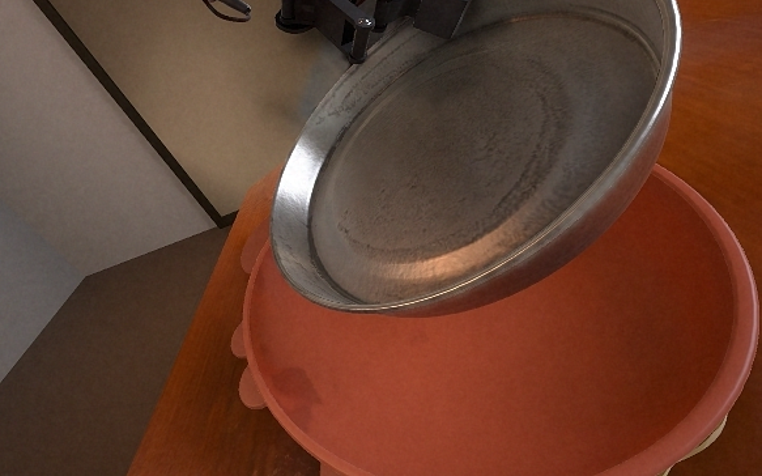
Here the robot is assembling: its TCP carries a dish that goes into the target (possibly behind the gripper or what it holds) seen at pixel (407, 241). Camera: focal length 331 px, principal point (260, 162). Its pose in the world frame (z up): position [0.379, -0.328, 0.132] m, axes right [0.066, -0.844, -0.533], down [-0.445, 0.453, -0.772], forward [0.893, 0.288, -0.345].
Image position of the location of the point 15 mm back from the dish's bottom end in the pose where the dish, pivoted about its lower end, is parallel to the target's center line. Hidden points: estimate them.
(407, 121)

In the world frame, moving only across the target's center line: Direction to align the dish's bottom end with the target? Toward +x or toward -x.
-x

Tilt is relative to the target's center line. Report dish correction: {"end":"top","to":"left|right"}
{"end":"top","to":"right"}

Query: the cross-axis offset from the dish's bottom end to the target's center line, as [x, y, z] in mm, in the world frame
[-15.3, 21.0, 0.0]

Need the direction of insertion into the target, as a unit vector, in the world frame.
[0.00, 0.00, -1.00]

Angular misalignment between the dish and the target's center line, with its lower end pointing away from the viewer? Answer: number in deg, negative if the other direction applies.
+7

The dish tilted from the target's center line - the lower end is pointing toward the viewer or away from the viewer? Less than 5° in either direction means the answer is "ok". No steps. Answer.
Away

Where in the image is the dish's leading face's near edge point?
(525, 292)

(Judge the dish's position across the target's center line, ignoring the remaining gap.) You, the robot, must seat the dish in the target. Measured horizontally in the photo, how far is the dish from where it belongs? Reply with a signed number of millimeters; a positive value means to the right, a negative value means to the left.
+20.0 mm

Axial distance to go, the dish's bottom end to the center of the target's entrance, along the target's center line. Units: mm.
24.6 mm

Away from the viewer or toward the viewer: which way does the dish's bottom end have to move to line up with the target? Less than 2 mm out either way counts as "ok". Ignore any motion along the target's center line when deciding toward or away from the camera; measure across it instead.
Toward

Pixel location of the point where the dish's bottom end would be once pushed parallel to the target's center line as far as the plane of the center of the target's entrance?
(443, 198)

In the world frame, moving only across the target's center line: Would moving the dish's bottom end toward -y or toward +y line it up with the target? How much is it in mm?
21.0 mm +y

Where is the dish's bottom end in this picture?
(422, 152)

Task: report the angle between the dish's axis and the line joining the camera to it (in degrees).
52

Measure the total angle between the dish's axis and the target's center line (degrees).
19
